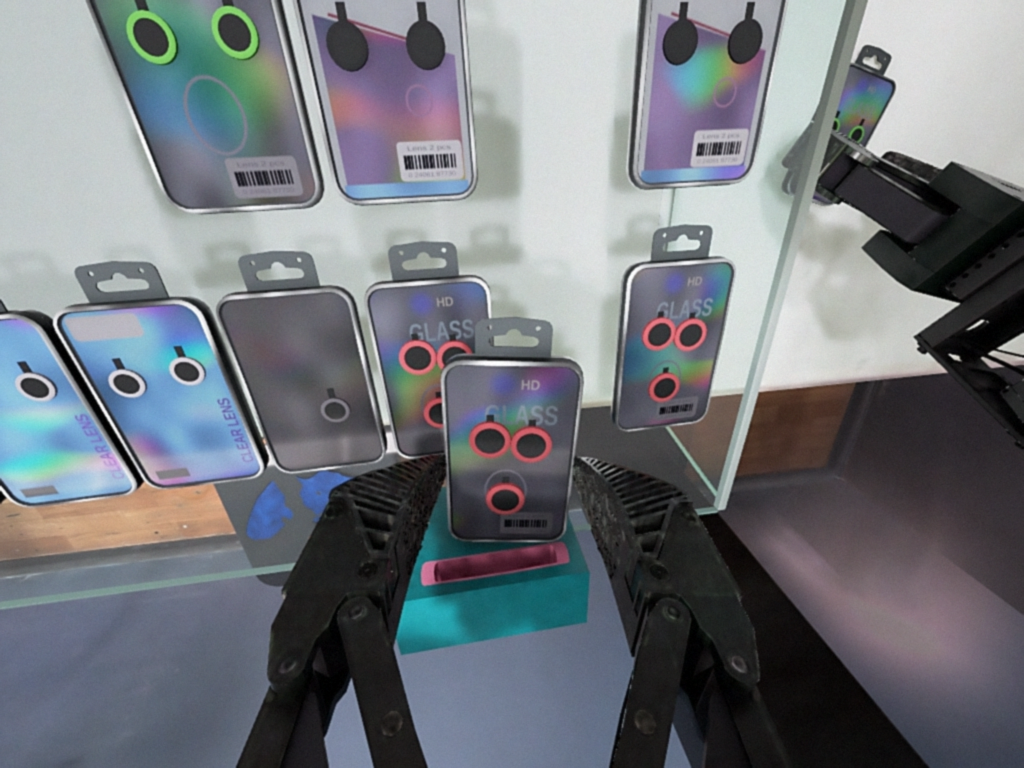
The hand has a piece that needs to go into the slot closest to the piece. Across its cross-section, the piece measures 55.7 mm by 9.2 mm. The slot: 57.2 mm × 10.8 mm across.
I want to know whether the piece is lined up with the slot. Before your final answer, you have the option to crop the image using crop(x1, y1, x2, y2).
crop(330, 260, 790, 720)
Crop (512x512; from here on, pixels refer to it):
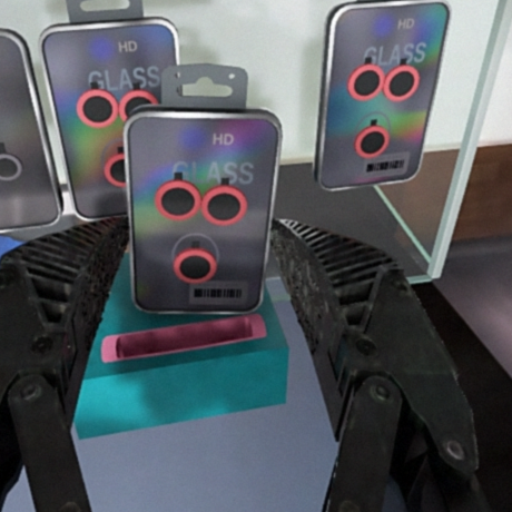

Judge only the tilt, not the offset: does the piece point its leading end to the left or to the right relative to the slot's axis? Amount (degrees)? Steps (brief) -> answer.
Leading end at (197, 307)
50 mm back along its center line: (200, 211)
If it were straight, that would be at (190, 213)
The difference has a component of 10.4 px to the right
At about 2.62 px/mm, that's 10.4 / 2.62 = 4.0 mm
Its tail end leans asin(4.0 / 50) = 5° that way, so its leading end points to the left
So: Left, 5°

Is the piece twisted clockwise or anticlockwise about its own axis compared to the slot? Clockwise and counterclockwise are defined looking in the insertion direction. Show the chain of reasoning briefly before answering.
Across its leading end, its midline runs from (142, 307) to (251, 308)
Matched to the slot, that would run from (142, 312) to (250, 302)
So it's rolled about 7° clockwise
So: Clockwise

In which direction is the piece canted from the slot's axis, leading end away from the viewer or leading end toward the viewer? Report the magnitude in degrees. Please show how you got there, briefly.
If it were straight, the piece would be seen about 42° from end-on
It's seen about 43° from end-on
Its tail end leans 43 - 42 = 1° away from the viewer, so its leading end points toward the viewer
So: Toward, 1°

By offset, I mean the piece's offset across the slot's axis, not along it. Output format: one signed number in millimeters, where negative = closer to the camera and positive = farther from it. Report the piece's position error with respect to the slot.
10.0

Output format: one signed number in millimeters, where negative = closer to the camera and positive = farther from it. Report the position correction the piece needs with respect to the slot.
-10.0

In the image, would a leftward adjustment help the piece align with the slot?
Yes
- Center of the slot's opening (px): (184, 337)
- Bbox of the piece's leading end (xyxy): [142, 299, 251, 315]
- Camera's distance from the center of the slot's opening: 20.4 cm
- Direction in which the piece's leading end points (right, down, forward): [-0.03, 0.90, 0.43]
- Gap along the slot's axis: 5.4 mm
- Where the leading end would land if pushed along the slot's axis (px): (197, 316)
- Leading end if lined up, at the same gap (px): (183, 328)
